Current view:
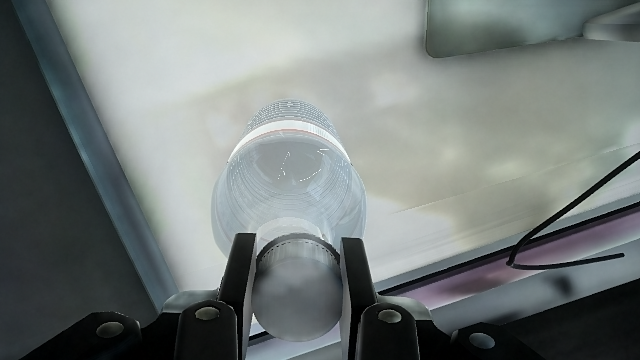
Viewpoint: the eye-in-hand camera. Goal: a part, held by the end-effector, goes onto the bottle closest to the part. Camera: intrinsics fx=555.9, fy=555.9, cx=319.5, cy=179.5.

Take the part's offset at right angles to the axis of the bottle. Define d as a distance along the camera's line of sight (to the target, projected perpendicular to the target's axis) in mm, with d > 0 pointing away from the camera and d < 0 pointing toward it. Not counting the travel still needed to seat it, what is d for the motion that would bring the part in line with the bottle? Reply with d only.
-2.4
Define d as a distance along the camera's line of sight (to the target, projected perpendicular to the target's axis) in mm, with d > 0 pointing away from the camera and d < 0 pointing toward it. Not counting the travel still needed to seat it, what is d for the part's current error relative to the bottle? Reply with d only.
2.4
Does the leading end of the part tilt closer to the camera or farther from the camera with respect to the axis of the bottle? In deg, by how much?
Closer, 1°
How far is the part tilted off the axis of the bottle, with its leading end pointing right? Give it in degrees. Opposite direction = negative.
1
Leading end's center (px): [298, 275]
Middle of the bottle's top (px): [288, 259]
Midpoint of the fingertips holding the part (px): [299, 265]
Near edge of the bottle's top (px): [288, 224]
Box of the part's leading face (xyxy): [252, 231, 345, 317]
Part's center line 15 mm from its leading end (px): [298, 299]
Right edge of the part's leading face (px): [345, 275]
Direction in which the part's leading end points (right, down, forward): [-0.03, -0.27, 0.96]
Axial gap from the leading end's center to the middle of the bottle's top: 6.9 mm
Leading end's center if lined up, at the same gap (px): [288, 268]
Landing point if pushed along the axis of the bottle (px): [298, 266]
